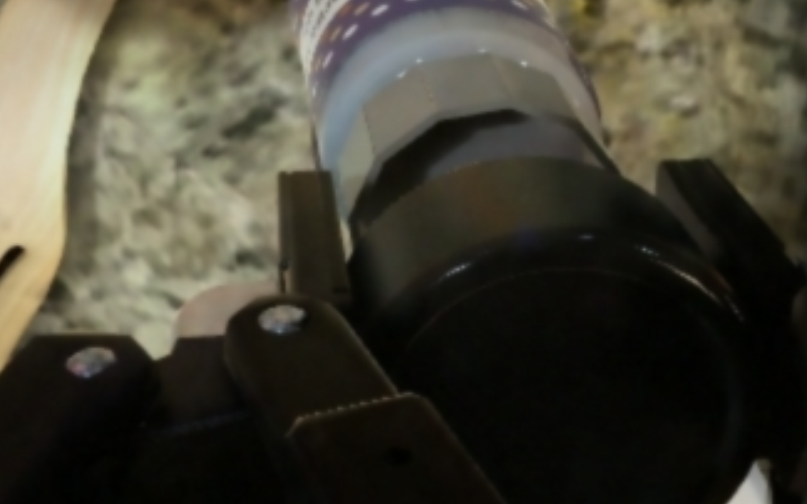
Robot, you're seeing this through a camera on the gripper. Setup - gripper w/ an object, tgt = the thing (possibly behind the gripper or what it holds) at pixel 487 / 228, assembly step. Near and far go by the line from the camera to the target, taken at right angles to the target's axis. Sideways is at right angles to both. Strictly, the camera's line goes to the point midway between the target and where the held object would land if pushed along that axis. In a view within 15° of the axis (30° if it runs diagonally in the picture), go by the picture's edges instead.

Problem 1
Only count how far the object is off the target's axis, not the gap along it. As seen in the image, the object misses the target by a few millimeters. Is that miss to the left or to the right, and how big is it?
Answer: To the left, 0.6 mm
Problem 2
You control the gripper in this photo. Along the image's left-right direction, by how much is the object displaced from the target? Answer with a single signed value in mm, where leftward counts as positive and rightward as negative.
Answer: +0.6 mm
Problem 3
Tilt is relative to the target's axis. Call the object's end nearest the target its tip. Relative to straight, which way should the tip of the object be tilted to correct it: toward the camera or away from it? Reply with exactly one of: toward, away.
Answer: toward
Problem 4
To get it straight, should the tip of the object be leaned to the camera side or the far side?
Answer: Lean it 3° to the camera side.
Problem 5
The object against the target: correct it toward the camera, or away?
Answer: away
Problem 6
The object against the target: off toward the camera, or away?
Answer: toward the camera
